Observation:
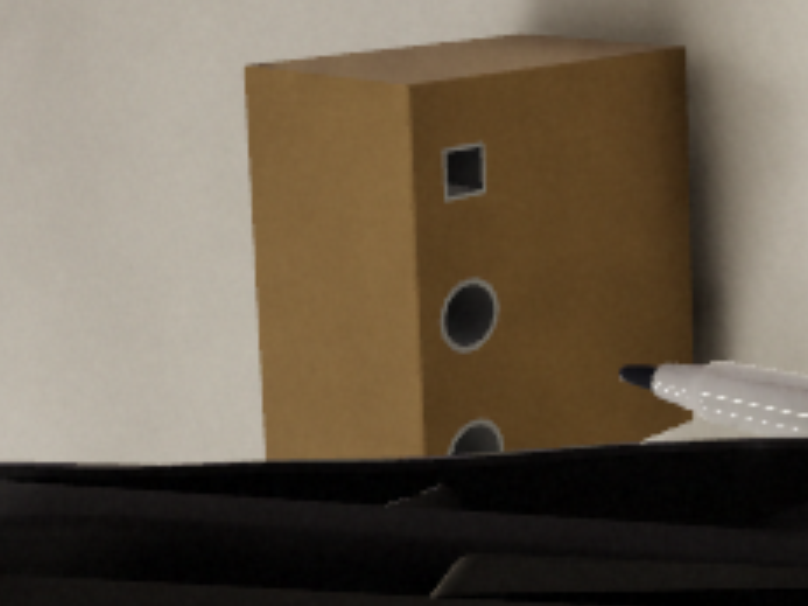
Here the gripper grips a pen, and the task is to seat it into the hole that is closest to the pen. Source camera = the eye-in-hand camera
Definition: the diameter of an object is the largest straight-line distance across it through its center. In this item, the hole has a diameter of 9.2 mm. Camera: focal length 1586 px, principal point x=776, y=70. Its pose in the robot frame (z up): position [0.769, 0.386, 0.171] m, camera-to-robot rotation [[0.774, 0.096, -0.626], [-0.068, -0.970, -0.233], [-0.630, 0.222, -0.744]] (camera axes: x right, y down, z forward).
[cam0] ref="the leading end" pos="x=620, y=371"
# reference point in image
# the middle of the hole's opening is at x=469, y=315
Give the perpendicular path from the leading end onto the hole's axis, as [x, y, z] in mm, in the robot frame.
[-0.1, 2.7, 0.1]

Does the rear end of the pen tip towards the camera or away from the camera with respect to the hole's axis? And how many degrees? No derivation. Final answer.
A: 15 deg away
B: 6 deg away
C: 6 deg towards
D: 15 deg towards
B

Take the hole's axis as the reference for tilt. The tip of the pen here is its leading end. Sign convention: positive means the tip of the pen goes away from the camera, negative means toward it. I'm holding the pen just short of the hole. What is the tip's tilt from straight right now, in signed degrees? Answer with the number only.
-6

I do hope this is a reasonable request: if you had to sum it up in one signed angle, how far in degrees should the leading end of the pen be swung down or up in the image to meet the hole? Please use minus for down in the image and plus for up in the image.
+3°

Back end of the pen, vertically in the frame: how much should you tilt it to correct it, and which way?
3°, down

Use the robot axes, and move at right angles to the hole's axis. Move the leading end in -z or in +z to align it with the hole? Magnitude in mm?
0.1 mm +z

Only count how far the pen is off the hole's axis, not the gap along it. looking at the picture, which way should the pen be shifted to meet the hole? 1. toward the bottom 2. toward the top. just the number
2

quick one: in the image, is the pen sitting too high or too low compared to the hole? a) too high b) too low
b

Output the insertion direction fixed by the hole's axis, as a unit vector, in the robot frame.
[-1.00, -0.03, 0.00]

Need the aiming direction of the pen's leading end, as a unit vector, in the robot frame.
[-0.99, -0.01, 0.11]

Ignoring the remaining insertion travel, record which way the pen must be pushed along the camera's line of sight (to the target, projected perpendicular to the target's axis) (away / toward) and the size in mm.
Toward, 1.5 mm

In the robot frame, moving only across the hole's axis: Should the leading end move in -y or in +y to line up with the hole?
+y
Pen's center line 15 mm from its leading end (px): x=710, y=390
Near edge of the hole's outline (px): x=446, y=309
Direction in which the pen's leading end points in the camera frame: [-0.84, -0.06, 0.54]
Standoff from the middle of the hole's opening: 31.0 mm
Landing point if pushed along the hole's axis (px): x=472, y=332
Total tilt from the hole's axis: 7 deg
